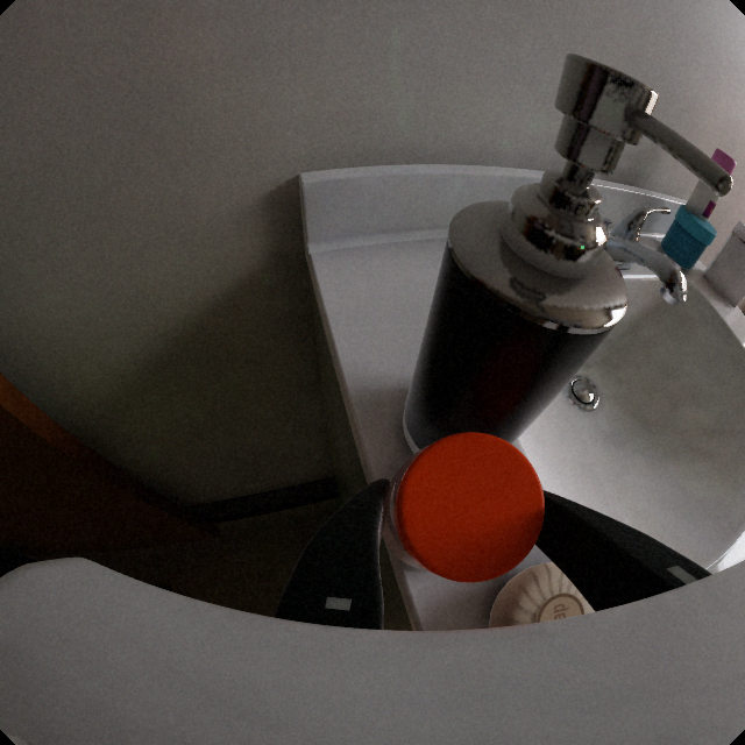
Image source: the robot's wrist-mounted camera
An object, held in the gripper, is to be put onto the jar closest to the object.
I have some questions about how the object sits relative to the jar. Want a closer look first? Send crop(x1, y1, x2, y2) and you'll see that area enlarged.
crop(320, 400, 570, 650)
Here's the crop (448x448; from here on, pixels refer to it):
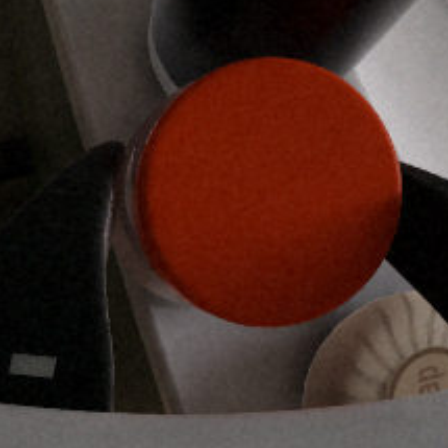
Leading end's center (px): (256, 197)
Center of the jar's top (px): (241, 175)
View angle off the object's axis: 16°
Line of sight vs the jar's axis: 21°
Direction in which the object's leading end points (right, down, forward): [-0.01, 0.46, 0.89]
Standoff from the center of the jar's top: 3.7 mm
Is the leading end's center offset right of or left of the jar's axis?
Right
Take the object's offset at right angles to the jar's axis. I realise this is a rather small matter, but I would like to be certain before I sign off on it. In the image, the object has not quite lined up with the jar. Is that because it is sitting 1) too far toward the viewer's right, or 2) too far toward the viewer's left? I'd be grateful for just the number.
1
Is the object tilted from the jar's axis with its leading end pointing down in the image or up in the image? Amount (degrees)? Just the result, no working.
Up, 7°
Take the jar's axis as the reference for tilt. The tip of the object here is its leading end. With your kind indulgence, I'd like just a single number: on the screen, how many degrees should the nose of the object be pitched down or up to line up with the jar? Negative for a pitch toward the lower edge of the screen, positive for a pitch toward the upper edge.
-7°
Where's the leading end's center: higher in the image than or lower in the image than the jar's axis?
Lower
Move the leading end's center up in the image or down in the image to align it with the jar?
Up
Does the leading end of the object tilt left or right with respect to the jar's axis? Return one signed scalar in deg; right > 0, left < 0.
2
